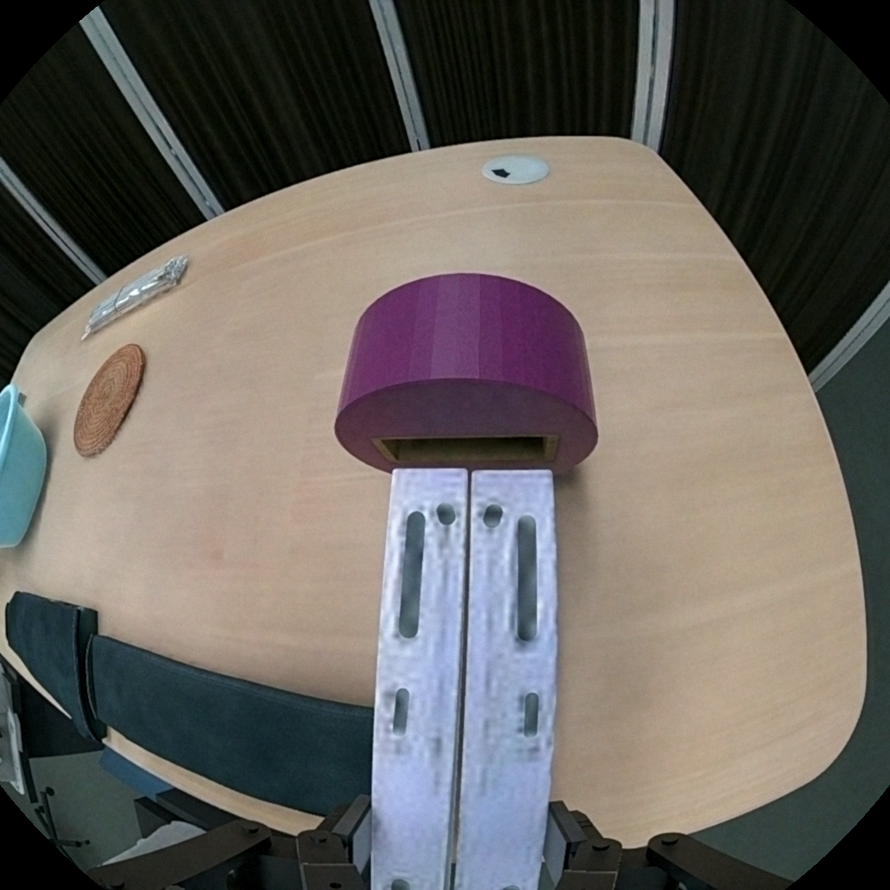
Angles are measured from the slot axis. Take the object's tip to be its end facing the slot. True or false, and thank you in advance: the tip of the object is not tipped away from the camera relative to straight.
False
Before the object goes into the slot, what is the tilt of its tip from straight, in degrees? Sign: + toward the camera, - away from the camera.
-4°
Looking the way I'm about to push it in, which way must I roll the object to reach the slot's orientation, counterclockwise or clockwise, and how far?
Counterclockwise, 7°.
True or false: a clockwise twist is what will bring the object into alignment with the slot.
False
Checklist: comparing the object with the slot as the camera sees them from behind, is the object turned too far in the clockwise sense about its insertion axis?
Yes
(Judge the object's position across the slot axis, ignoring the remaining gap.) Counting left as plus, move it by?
3 mm
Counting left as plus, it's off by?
-3 mm
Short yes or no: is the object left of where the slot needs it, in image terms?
No
